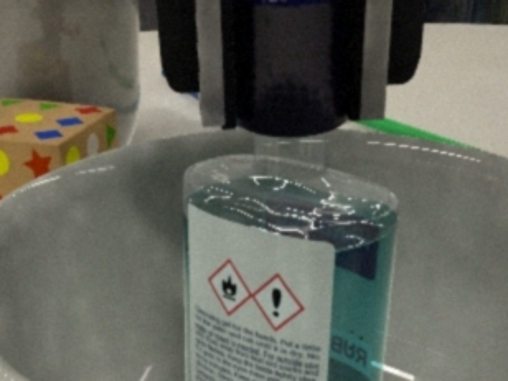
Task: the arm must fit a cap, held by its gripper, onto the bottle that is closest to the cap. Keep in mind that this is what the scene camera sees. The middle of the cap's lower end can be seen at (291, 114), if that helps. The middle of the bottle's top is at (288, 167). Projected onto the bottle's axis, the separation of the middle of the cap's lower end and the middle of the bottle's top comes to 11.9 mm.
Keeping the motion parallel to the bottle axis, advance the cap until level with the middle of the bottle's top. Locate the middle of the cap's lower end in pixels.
(289, 170)
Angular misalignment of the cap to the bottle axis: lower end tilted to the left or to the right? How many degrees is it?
2.9 degrees right
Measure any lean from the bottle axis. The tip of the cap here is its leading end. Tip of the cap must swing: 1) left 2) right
1
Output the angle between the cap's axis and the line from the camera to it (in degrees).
67.7
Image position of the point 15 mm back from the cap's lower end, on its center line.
(290, 41)
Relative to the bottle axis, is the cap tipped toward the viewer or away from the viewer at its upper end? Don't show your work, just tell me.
Toward
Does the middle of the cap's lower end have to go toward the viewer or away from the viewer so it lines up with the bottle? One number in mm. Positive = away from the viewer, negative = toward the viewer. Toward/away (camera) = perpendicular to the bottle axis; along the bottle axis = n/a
2
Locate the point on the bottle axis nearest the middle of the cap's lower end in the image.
(290, 112)
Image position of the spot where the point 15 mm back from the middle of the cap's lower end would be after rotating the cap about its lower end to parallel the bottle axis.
(294, 39)
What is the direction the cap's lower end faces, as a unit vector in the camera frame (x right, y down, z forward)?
[0.05, 0.82, 0.57]
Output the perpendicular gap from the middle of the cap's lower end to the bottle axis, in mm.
2
